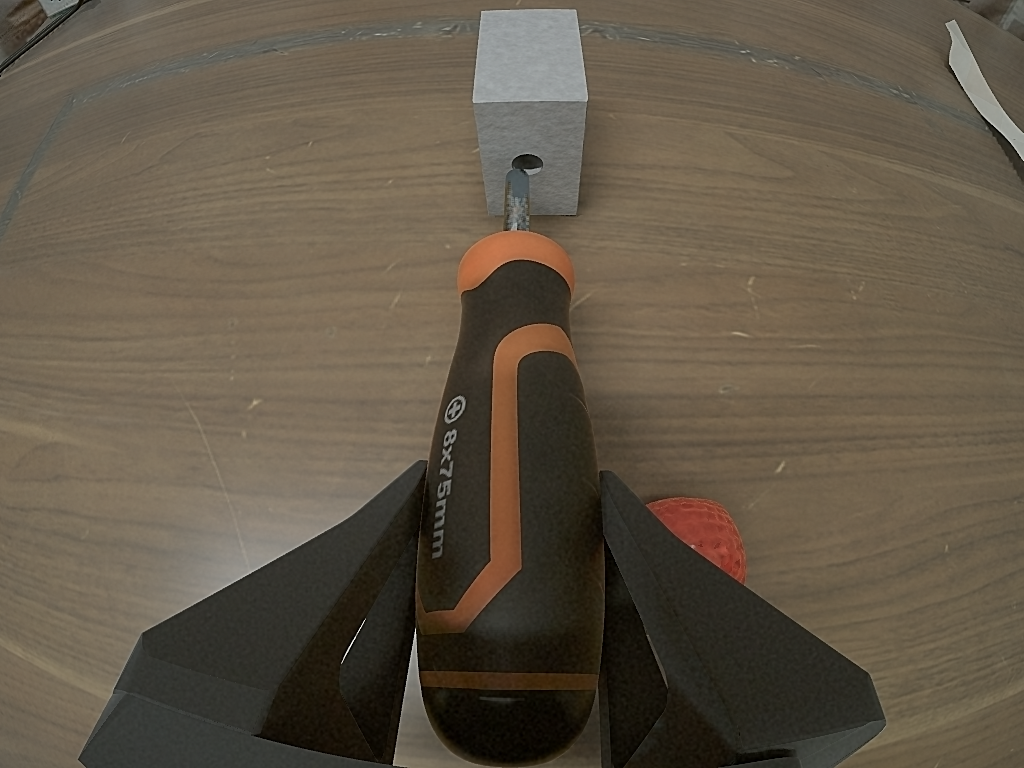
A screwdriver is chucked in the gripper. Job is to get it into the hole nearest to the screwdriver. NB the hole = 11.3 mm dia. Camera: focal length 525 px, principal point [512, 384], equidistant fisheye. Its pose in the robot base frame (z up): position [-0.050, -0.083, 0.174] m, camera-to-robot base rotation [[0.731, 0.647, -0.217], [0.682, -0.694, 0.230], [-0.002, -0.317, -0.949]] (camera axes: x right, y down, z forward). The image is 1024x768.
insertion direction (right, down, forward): [0.01, -0.95, 0.32]
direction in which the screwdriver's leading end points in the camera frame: [0.01, -0.82, 0.57]
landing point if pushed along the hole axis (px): [517, 164]
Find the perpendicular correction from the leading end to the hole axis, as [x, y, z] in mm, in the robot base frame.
[2.6, 2.4, 0.2]
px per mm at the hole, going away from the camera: 1.8
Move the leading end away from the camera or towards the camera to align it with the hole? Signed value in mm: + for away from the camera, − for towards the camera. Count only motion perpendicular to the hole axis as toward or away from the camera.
0
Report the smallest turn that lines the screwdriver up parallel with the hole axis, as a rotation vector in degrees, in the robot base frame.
[12, 11, 0]
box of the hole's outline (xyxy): [511, 154, 543, 174]
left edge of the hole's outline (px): [511, 164]
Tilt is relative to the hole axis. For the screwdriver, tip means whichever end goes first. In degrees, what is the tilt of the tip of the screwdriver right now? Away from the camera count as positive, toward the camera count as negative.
+16°
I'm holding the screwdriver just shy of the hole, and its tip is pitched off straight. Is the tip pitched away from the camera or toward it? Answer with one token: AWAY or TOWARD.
AWAY
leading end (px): [517, 178]
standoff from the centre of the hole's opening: 6 mm
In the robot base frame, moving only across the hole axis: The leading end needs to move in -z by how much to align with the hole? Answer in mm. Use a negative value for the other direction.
0
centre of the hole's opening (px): [527, 164]
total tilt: 16°
